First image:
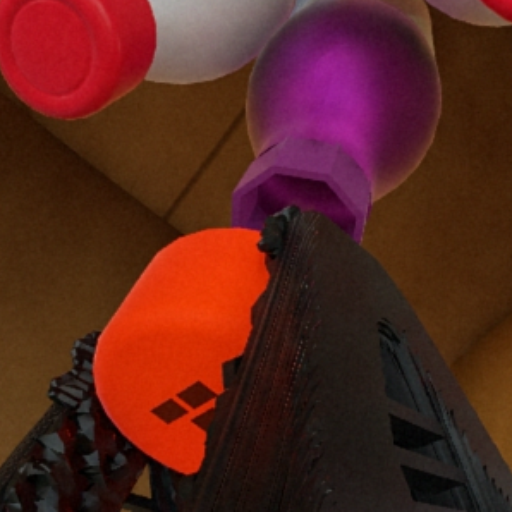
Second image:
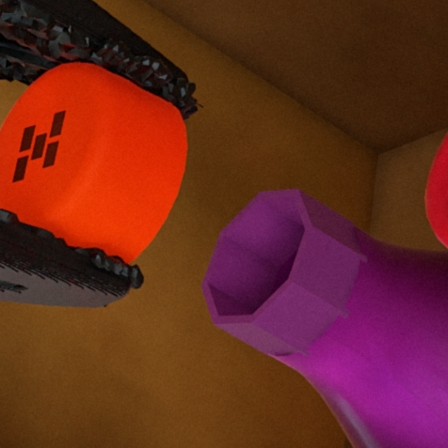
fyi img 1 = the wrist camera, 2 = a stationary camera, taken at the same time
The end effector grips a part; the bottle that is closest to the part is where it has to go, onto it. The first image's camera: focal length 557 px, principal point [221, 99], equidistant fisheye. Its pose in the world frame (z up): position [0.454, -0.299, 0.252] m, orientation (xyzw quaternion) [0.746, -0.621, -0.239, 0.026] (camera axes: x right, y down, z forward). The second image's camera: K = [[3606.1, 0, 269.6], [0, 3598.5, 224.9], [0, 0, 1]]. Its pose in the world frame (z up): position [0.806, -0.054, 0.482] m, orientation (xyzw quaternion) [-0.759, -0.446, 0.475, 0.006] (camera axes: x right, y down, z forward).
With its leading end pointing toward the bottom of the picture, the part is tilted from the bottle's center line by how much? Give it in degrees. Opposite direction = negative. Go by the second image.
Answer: -4
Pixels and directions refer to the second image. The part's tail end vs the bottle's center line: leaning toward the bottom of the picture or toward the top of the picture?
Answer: Down
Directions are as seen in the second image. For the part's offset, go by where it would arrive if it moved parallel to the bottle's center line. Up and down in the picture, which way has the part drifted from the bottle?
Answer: Down
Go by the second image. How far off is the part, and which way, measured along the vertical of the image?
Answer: 1 mm toward the bottom
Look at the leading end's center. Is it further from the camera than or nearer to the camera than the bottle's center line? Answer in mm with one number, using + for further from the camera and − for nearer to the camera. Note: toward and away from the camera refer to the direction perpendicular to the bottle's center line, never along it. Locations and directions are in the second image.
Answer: -3
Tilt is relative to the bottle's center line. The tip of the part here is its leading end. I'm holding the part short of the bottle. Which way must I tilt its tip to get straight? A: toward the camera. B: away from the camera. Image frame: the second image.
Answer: A
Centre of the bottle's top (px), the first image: [295, 228]
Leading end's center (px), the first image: [247, 328]
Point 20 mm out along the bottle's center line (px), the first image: [264, 301]
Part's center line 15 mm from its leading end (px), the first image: [213, 413]
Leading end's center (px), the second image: [120, 187]
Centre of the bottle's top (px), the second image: [255, 256]
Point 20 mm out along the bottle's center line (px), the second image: [162, 200]
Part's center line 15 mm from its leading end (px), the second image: [44, 149]
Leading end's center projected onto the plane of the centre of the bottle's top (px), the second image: [260, 269]
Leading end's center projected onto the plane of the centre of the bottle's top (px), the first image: [297, 212]
